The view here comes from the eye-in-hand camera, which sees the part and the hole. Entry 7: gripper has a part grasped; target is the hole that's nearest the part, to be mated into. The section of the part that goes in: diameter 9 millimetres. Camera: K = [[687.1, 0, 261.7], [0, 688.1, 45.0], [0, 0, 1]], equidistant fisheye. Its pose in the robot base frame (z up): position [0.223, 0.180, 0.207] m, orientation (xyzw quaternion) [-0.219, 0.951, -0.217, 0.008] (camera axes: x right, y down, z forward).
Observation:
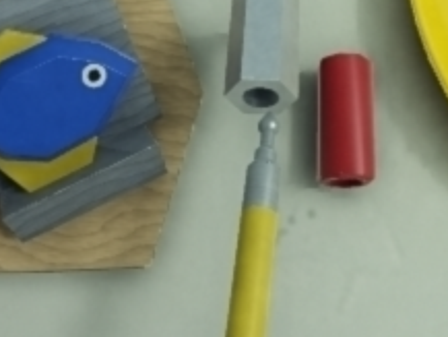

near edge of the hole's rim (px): (261, 87)
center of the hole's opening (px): (260, 97)

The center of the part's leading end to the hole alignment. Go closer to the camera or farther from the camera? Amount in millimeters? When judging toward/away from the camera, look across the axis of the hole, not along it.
farther, 2 mm

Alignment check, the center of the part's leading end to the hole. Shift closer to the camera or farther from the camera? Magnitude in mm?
farther, 2 mm

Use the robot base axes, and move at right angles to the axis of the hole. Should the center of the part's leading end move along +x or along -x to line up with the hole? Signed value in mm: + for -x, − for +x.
-2

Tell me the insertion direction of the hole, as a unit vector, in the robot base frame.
[0.36, -0.91, -0.21]

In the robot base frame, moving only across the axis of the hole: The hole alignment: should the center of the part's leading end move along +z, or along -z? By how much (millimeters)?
-z, 3 mm

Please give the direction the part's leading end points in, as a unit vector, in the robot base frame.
[0.30, -0.93, -0.22]
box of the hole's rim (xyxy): [241, 87, 279, 107]
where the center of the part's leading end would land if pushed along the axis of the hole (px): (271, 93)
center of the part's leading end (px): (270, 112)
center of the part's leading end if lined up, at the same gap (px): (259, 116)

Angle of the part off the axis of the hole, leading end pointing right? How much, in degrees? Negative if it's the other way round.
3
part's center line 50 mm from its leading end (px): (250, 289)
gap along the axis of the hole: 6 mm
